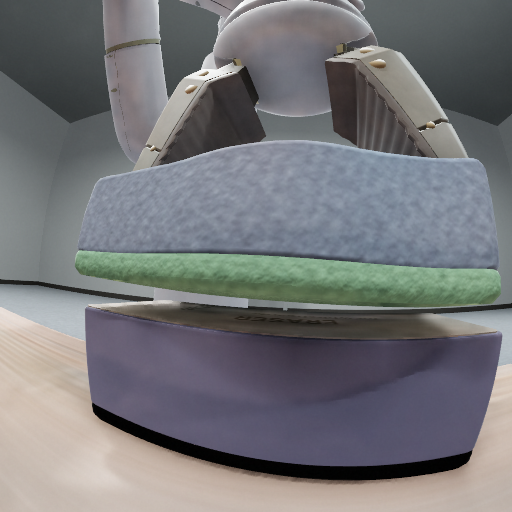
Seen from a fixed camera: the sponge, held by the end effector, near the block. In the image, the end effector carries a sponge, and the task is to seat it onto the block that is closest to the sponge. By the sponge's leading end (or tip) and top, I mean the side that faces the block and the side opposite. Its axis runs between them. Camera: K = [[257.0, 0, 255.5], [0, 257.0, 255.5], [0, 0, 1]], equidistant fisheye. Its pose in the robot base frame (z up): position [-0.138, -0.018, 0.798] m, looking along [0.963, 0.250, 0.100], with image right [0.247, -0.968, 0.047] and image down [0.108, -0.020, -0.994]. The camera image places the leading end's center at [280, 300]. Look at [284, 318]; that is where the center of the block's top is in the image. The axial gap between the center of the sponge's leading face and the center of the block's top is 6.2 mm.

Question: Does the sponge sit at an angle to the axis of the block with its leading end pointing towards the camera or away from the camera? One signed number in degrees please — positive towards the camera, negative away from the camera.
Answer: 5
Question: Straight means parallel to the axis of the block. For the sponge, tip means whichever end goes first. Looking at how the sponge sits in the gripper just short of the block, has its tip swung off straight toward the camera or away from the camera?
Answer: Its tip has swung 5° toward the camera.
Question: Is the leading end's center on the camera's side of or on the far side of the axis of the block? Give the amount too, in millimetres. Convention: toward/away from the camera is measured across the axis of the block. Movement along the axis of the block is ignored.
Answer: Unclear from this view: somewhere between 7.0 mm to the camera's side and 3.0 mm to the far side. A closer look or another angle would help.
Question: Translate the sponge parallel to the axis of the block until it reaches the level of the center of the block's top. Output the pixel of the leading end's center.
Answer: [279, 319]
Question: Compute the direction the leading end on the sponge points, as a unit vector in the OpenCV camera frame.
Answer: [-0.09, 0.98, -0.18]
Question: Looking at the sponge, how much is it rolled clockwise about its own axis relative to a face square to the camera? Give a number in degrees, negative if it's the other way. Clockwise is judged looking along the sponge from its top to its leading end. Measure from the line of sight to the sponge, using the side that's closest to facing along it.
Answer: 14
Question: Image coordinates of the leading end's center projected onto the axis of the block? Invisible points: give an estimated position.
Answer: [285, 299]
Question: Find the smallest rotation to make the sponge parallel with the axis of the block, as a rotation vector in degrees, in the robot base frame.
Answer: [-1, -5, 0]
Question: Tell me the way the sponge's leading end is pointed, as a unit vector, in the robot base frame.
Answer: [-0.09, 0.02, -1.00]
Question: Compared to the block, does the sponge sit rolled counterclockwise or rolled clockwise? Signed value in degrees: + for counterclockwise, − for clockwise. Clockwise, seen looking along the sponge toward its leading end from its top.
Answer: -6
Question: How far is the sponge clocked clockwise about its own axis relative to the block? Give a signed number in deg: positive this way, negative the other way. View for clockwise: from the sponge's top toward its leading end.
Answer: 6
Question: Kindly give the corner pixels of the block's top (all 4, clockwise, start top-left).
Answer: [79, 304], [168, 299], [431, 312], [511, 331]
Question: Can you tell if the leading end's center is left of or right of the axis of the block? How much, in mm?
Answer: left, 1.5 mm
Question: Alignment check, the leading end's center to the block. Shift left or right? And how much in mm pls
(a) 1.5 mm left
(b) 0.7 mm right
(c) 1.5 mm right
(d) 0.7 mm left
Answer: c
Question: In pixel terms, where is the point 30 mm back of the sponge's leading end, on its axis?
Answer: [286, 211]
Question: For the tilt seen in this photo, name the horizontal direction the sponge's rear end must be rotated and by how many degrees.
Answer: Left, 2°
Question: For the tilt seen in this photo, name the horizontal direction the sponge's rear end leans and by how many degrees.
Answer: Right, 2°
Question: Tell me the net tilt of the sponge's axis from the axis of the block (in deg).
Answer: 5°
